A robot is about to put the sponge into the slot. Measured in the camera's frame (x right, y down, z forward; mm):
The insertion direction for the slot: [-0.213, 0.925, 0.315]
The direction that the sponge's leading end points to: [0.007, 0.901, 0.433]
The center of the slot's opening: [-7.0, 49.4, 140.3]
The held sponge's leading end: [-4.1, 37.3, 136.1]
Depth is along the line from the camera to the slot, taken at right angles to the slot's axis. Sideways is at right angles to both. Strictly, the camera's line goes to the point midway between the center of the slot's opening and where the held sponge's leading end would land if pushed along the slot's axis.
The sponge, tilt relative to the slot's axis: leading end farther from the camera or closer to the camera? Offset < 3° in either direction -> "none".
farther
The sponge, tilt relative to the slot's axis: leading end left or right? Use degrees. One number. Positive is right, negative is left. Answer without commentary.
+12
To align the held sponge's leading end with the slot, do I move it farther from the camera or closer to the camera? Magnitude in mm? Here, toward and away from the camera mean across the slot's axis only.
0 mm
